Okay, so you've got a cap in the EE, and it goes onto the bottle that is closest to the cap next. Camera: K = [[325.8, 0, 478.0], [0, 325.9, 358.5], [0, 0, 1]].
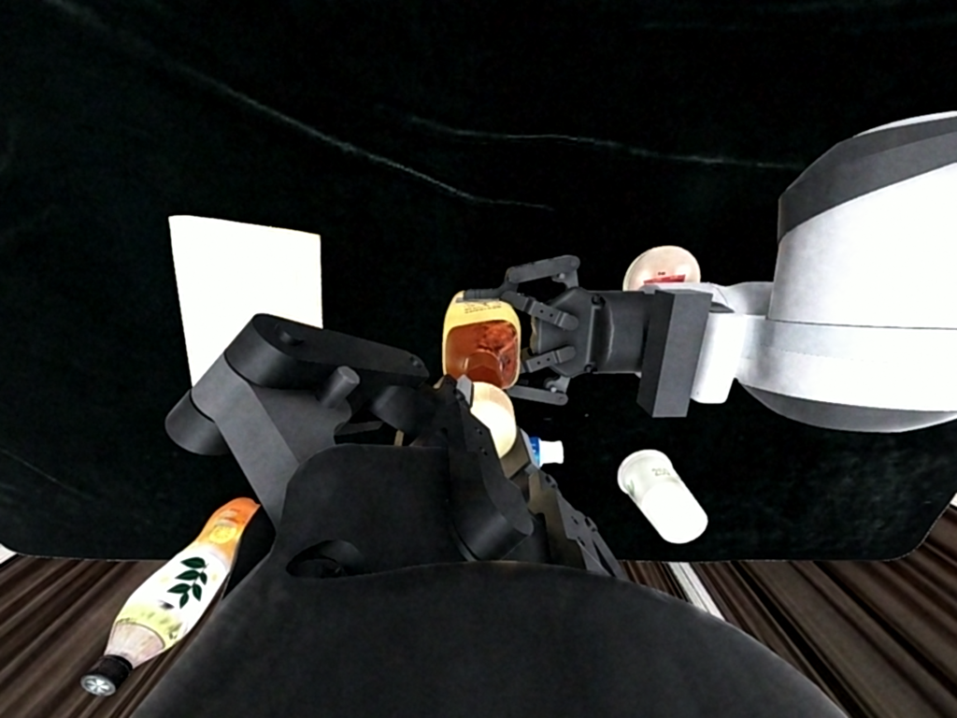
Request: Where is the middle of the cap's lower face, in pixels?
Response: (481, 411)
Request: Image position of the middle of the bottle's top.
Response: (482, 383)
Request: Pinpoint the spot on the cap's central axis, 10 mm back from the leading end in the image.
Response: (481, 418)
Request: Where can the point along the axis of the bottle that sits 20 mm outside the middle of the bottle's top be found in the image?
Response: (482, 397)
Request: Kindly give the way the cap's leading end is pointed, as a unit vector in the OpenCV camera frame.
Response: [0.02, -0.21, 0.98]
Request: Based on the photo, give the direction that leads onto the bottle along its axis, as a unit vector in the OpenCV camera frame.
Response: [0.00, -0.32, 0.95]
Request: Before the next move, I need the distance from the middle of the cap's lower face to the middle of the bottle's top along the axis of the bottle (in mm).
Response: 26.7
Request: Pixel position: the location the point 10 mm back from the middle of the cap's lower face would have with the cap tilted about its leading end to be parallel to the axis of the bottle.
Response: (482, 420)
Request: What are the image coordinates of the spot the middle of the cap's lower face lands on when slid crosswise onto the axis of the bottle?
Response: (482, 403)
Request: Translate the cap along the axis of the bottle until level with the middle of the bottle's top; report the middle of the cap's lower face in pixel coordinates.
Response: (481, 389)
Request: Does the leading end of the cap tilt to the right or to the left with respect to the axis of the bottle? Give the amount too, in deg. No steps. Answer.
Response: 1° right
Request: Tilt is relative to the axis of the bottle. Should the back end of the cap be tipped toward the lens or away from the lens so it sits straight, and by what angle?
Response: Away from the lens, 7°
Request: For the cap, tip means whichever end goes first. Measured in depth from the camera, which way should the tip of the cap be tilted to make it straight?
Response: Toward the camera
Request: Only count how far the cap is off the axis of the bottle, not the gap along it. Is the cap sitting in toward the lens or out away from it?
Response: out
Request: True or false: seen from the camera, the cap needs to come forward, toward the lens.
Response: True
